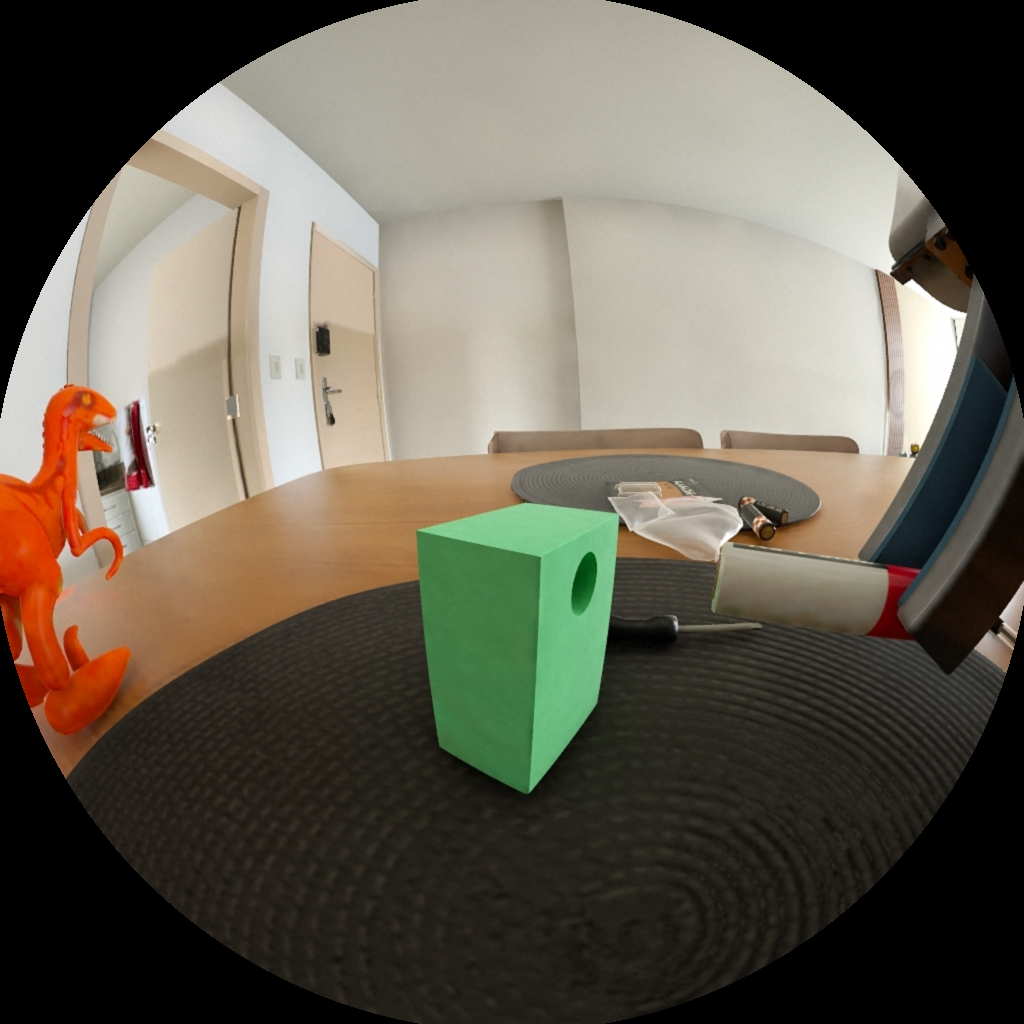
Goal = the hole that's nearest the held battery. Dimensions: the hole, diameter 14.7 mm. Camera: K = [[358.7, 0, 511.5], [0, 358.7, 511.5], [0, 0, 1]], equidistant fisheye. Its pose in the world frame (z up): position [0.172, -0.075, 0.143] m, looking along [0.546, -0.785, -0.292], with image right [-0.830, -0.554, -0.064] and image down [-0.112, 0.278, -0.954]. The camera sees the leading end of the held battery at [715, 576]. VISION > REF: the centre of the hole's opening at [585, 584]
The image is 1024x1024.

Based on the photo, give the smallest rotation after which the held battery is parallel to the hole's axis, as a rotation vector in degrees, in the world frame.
[0, 1, 0]
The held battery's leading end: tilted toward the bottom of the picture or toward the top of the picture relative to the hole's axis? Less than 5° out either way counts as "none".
none
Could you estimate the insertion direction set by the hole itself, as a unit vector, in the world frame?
[1.00, 0.00, 0.00]
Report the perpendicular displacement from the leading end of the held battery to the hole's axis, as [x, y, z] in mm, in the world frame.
[0.0, 0.6, -6.9]
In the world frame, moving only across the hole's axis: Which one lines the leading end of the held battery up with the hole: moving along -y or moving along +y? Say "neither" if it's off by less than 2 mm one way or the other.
neither
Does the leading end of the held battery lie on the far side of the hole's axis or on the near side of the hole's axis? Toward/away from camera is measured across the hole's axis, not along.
near side
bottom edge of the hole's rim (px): [578, 616]
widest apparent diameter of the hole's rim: 66 px
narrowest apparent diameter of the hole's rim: 22 px
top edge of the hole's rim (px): [591, 551]
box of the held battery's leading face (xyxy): [708, 540, 721, 612]
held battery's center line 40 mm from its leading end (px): [890, 601]
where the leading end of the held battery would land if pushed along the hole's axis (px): [586, 555]
